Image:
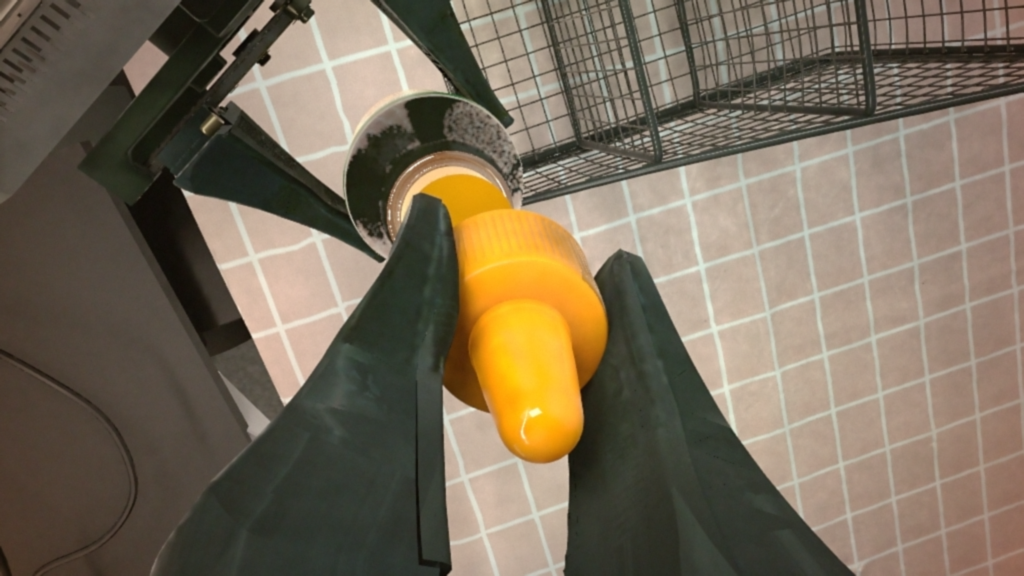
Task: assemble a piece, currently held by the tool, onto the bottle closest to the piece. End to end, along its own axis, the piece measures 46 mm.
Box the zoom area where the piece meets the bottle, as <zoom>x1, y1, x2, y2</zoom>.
<zoom>300, 110, 700, 510</zoom>
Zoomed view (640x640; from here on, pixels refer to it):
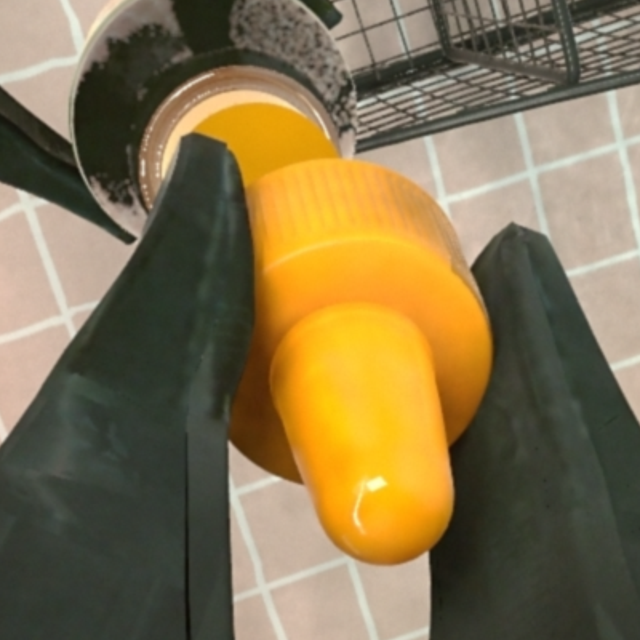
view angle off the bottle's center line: 13 deg

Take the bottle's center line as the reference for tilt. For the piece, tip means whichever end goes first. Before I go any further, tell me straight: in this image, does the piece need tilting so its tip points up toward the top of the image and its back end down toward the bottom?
No

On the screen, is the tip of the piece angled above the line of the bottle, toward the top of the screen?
Yes

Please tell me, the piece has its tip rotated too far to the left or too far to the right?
Too far to the right.

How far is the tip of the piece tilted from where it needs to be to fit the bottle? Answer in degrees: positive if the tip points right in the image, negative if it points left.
+3°
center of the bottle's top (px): (257, 193)

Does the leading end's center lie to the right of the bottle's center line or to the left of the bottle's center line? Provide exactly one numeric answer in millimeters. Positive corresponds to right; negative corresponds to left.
4

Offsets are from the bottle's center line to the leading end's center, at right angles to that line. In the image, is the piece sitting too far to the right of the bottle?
Yes

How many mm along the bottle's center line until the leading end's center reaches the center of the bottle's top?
Unclear from nearly end-on: probably 22 to 40 mm. A look from the side would settle it.
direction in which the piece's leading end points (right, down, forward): [-0.12, -0.44, 0.89]
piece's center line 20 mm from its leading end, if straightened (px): (362, 339)

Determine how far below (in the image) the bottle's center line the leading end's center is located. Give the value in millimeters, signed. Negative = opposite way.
5

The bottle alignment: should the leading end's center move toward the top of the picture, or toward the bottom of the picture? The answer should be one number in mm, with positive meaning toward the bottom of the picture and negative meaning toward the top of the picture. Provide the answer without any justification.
-5
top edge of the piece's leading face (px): (331, 156)
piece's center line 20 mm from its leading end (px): (350, 373)
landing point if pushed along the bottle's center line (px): (287, 223)
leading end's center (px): (328, 286)
